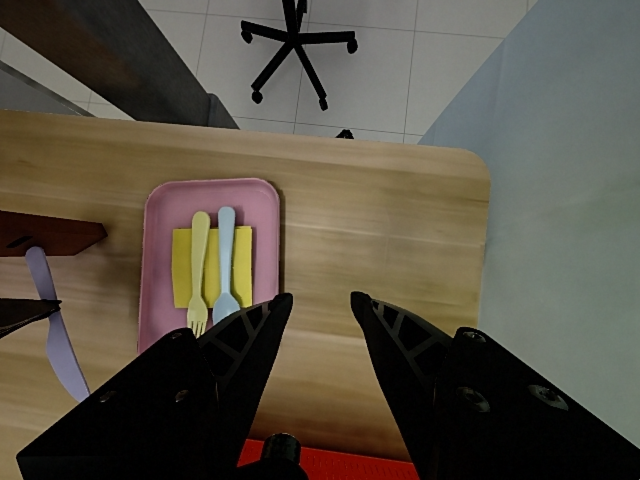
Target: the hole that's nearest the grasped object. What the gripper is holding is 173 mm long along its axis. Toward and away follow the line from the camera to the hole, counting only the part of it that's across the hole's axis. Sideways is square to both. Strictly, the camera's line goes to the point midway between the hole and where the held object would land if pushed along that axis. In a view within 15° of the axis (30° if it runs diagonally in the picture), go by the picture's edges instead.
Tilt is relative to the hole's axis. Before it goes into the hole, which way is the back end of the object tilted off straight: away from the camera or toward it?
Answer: The back end is tilted 5° toward the camera.

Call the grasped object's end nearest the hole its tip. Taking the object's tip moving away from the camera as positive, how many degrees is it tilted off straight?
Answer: 5°

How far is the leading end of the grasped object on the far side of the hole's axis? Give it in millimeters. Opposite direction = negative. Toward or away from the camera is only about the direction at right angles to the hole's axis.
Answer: 13.2

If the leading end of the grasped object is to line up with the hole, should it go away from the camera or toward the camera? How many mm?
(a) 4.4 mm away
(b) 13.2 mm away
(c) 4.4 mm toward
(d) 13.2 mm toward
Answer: d
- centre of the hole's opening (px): x=18, y=241
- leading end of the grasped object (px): x=32, y=247
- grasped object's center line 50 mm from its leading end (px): x=44, y=288
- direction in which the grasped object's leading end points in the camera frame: [-0.52, -0.83, 0.17]
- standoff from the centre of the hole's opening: 2.3 mm
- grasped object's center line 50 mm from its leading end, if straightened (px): x=51, y=288
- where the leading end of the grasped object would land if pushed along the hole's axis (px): x=31, y=245
